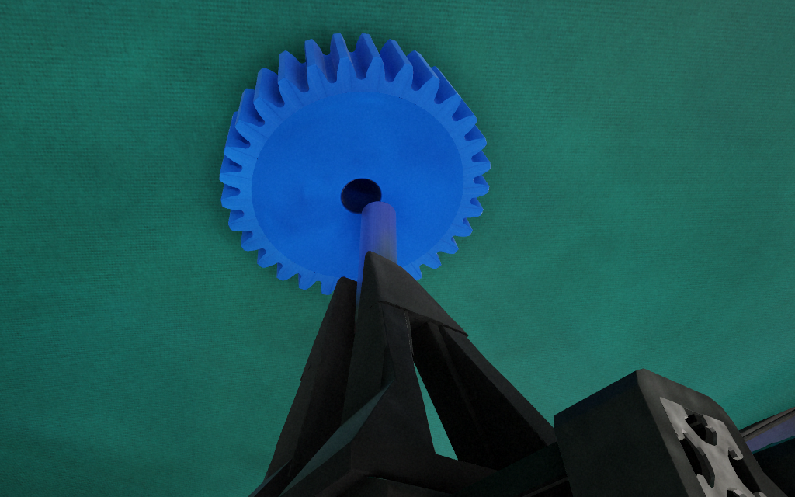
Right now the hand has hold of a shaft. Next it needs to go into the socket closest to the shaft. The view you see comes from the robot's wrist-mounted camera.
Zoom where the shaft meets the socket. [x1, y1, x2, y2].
[310, 150, 440, 280]
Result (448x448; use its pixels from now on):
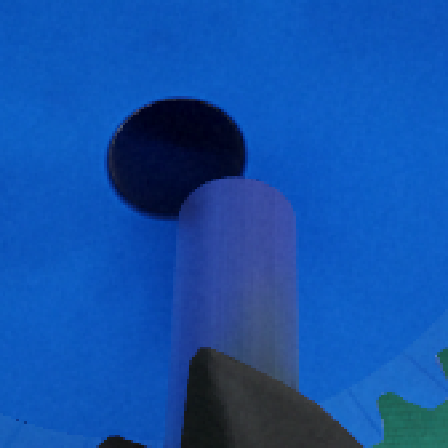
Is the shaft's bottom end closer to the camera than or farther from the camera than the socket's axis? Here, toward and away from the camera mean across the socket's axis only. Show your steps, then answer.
Leading end at x=237, y=221, socket at x=177, y=160
Gap along the axis ≈ 9.3 mm
Pushed straight in, it lands at x=224, y=174
Its miss has a component of 24.8 px farther from the camera
Scale that way ≈ 8.09 px/mm
Offset = 24.8 / 8.09 = 3.1 mm
Answer: Farther
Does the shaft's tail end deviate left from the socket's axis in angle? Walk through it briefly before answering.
Leading end at x=237, y=221
10 mm back along its center line: x=235, y=286
If it were straight, that would be at x=251, y=275
The difference has a component of 17.9 px left
At about 10.21 px/mm, that's 17.9 / 10.21 = 1.8 mm
Its tail end leans asin(1.8 / 10) = 10° that way, so its leading end points right
Answer: Yes
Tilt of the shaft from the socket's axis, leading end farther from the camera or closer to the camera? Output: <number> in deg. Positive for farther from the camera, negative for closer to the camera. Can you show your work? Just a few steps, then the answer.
Leading end at x=237, y=221
10 mm back along its center line: x=235, y=286
If it were straight, that would be at x=251, y=275
The difference has a component of 7.6 px farther from the camera
At about 8.32 px/mm, that's 7.6 / 8.32 = 0.9 mm
Its tail end leans asin(0.9 / 10) = 5° that way, so its leading end points closer to the camera
Answer: -5
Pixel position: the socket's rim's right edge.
x=241, y=145
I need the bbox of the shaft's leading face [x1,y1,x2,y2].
[178, 174, 295, 265]
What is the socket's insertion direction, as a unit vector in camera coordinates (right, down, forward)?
[-0.17, -0.59, 0.79]
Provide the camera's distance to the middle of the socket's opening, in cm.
17.9 cm
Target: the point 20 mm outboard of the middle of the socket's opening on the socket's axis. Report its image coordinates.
x=200, y=265
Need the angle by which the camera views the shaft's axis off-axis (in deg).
40°
